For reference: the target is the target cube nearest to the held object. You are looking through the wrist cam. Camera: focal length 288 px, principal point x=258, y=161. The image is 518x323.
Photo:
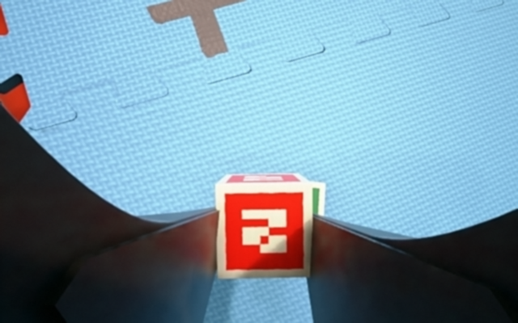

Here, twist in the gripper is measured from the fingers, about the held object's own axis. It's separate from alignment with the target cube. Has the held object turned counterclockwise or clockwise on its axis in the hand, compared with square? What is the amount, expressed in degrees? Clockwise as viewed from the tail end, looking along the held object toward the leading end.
Counterclockwise, 5.2°

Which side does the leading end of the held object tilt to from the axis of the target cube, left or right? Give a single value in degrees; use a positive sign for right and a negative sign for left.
8.7

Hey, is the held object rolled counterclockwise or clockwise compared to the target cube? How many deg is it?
Counterclockwise, 7.6°

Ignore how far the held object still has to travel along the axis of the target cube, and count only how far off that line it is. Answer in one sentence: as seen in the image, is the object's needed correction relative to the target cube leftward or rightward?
Its needed correction is rightward.

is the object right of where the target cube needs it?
no

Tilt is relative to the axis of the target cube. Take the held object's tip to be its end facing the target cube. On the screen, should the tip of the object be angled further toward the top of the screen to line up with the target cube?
No

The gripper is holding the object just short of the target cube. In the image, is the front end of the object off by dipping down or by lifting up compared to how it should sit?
up
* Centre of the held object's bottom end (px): x=262, y=209
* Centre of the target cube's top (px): x=294, y=210
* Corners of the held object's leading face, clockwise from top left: x=226, y=174, x=298, y=173, x=299, y=244, x=227, y=245
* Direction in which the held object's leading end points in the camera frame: [0.00, -0.06, 1.00]
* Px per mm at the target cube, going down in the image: 1.9
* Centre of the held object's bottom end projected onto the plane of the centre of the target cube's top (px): x=256, y=210
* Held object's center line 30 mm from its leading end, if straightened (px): x=277, y=209
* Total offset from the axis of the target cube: 20 mm
